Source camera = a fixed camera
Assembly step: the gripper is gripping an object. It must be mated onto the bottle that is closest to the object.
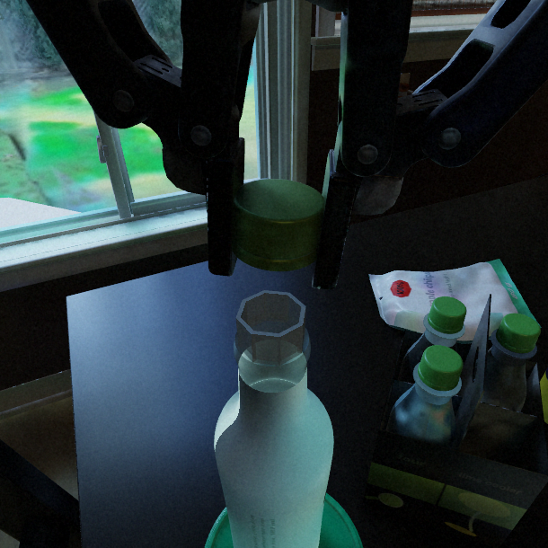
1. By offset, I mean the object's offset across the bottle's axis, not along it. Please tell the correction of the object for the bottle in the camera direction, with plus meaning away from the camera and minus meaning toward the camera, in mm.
-8.7 mm

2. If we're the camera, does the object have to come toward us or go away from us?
toward us

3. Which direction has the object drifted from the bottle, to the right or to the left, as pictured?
It has drifted to the right.

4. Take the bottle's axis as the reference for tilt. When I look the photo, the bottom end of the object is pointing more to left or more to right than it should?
left

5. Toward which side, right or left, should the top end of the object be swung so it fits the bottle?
left

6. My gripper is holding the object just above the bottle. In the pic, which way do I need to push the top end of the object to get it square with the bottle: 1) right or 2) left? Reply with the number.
2
